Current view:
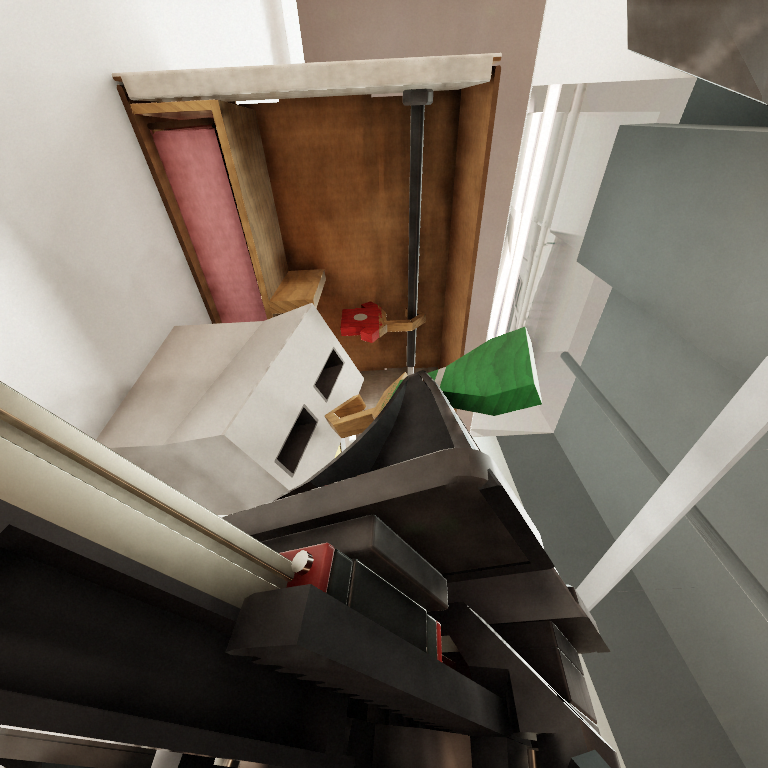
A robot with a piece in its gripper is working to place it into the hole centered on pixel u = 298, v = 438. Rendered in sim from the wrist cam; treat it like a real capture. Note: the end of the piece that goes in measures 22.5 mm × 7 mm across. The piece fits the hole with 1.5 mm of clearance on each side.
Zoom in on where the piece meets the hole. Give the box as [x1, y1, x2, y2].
[240, 250, 590, 600]
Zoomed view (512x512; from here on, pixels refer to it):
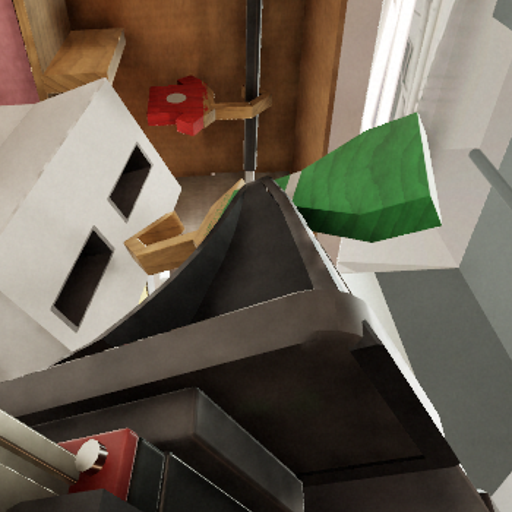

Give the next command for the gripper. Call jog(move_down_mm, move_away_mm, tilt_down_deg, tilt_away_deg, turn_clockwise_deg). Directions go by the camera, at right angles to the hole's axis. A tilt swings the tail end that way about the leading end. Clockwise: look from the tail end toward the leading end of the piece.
jog(5.1, -16.0, 6, 1, -15)

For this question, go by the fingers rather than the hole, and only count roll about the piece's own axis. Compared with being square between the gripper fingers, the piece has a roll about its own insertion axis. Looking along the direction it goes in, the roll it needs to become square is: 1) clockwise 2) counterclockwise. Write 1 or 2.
2

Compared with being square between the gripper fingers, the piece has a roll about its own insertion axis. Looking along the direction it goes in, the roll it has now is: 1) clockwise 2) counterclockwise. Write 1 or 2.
1
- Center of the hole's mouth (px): [85, 276]
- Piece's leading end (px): [128, 251]
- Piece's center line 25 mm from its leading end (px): [198, 230]
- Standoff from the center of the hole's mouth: 3 mm
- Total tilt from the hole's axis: 6.2°
